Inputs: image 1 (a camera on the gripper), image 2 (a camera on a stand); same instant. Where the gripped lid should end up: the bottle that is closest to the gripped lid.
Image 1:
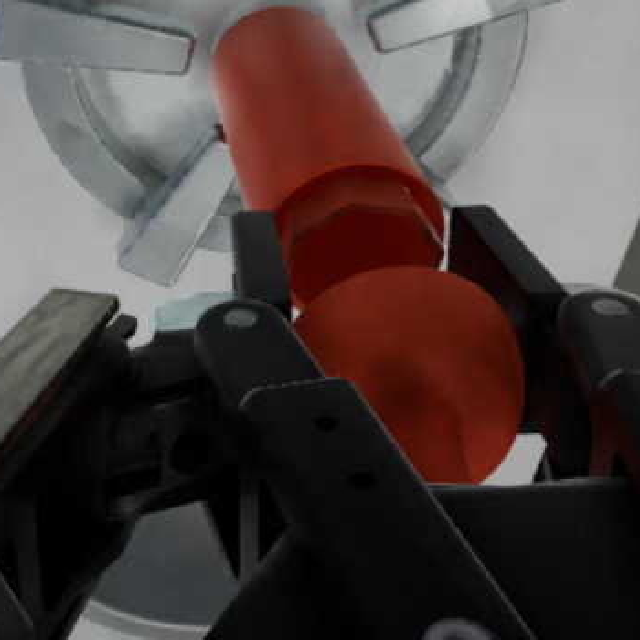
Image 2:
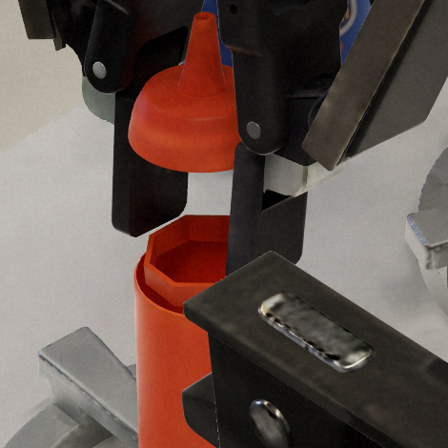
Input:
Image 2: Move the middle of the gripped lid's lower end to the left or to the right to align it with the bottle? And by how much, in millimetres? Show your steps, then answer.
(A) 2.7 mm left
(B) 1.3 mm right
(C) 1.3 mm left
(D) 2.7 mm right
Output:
Leading end at [202, 136], bottle at [202, 250]
Gap along the axis ≈ 30.1 mm
Pushed straight on, it lands at [211, 234]
Its miss has a component of 11.0 px to the right
Scale that way ≈ 4.1 px/mm
Offset = 11.0 / 4.1 = 2.7 mm
Final answer: A

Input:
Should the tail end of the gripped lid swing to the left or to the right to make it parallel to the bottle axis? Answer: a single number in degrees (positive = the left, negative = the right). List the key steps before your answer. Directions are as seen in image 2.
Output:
Leading end at [202, 136]
30 mm back along its center line: [198, 24]
If it were straight, that would be at [192, 33]
The difference has a component of 7.1 px to the right
At about 4.31 px/mm, that's 7.1 / 4.31 = 1.6 mm
Its tail end leans asin(1.6 / 30) = 3° that way, so its leading end points to the left
Final answer: 3

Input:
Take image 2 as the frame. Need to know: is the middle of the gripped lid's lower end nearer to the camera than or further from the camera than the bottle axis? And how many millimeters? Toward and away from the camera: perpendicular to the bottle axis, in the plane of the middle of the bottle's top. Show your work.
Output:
Image 2: leading end at [202, 136], bottle at [202, 250]
Image 1: leading end at [395, 369], bottle at [362, 270]
Let g be the gap along the axis, d the offset away from image 2's camera, and s the offset to the right in image 2
s ≈ 2.7 mm
In image 2 it looks 27.0 mm out along the axis: 0.78 g + 0.63 d = 27.0
In image 1 it looks 14.9 mm out along the axis: 0.66 g - 0.68 d - 0.32 s = 14.9
Solving: g = 29.9 mm, d = 5.8 mm
Final answer: 5.8 mm further

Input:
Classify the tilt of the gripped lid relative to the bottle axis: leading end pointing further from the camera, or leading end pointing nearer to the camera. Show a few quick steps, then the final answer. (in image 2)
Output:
Leading end at [202, 136]
30 mm back along its center line: [198, 24]
If it were straight, that would be at [192, 33]
The difference has a component of 9.0 px further from the camera
At about 2.47 px/mm, that's 9.0 / 2.47 = 3.6 mm
Its tail end leans asin(3.6 / 30) = 7° that way, so its leading end points nearer to the camera
Final answer: Nearer
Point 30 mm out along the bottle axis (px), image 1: [404, 398]
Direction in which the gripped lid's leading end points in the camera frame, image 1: [-0.03, -0.38, 0.92]
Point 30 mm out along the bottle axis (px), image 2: [192, 152]
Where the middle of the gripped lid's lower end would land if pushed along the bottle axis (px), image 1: [353, 243]

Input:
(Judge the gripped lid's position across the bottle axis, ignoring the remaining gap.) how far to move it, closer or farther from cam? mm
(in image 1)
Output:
farther, 6.3 mm

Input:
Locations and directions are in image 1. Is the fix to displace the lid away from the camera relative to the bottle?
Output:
Yes
